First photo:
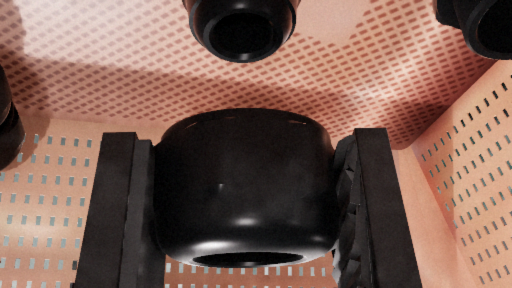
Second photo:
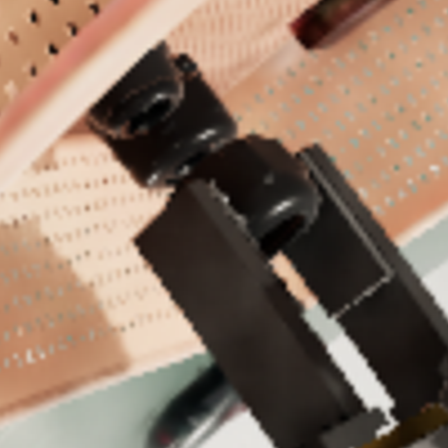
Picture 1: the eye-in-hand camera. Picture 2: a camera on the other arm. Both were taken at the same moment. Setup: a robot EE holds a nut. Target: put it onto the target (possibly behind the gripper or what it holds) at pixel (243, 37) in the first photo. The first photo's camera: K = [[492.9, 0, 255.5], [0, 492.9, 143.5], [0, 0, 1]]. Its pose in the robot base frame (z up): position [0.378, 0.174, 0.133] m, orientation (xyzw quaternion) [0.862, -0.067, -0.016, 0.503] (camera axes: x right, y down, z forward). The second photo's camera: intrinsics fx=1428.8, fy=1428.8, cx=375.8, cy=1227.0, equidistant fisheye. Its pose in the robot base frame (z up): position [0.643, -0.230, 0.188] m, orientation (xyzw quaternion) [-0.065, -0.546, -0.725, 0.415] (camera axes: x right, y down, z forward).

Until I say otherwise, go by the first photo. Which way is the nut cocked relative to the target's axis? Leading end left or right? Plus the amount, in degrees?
0.7° right
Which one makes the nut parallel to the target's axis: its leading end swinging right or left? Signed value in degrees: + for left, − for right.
0.7
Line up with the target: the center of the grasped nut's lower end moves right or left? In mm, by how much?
0.2 mm right
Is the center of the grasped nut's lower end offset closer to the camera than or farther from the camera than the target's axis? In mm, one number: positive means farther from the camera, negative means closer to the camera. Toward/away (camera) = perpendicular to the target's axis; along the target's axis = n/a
3.5
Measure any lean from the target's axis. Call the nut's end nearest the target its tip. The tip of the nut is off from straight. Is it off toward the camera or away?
toward
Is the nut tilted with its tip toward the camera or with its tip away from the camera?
It's tilted 8.9° with its tip toward the camera.
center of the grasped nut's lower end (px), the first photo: [245, 142]
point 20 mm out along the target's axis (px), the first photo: [245, 104]
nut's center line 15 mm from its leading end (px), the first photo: [247, 206]
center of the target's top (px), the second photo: [151, 115]
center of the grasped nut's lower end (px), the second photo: [213, 180]
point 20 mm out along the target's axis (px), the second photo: [190, 166]
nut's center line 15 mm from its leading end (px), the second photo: [248, 214]
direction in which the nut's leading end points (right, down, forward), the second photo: [-0.64, -0.72, -0.27]
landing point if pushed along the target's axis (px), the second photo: [158, 108]
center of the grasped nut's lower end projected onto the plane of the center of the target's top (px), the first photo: [242, 47]
